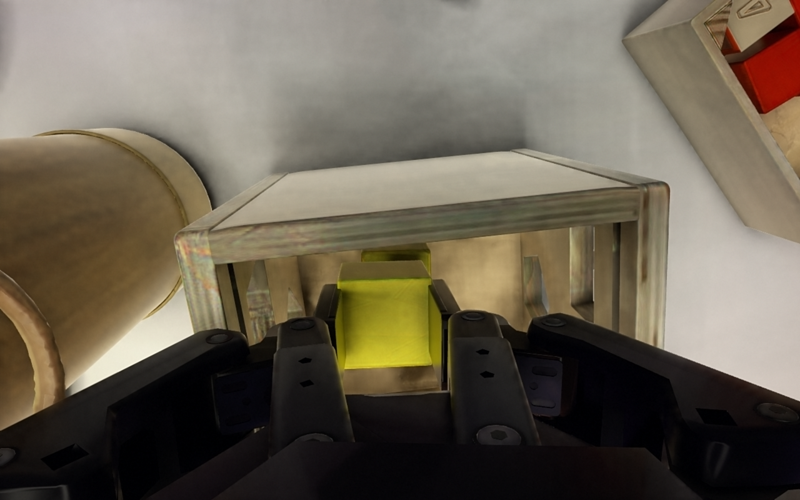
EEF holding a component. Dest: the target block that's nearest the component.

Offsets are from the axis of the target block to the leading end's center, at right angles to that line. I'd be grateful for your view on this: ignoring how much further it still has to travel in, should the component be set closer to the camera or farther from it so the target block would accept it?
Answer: farther

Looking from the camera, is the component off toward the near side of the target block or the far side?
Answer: Near side

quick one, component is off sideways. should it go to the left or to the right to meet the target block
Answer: to the right

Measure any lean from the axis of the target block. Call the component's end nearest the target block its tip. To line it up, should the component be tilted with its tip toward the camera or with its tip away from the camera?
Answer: Tilt it 4.5° with its tip toward the camera.

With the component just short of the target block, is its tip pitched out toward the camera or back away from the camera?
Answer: Back away from the camera
